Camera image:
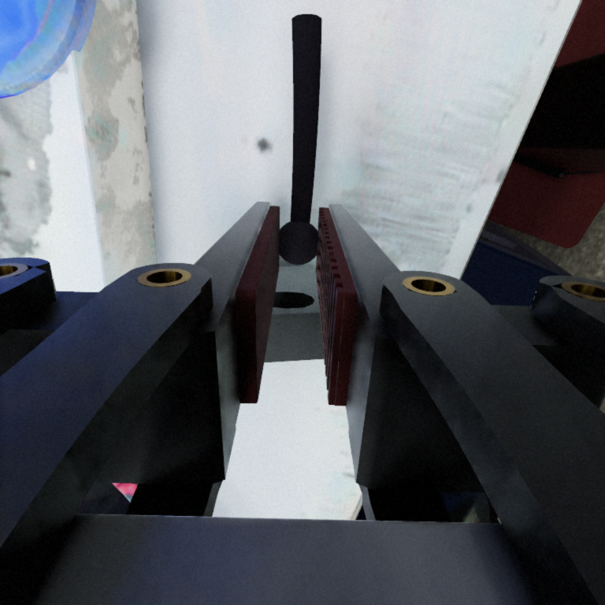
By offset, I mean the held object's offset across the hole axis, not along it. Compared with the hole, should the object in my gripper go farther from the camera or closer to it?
It should go farther from the camera.
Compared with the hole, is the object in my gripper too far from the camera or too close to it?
It's too close to the camera.
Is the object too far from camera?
No
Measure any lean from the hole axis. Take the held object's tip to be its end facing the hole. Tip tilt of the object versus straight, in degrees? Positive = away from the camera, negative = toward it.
-2°
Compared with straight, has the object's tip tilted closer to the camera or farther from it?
Closer to the camera.
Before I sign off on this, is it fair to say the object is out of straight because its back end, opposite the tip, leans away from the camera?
Yes
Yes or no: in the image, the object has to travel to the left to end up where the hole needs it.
Yes
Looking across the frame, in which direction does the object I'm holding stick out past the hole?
To the right.
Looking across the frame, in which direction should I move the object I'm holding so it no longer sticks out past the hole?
To the left.
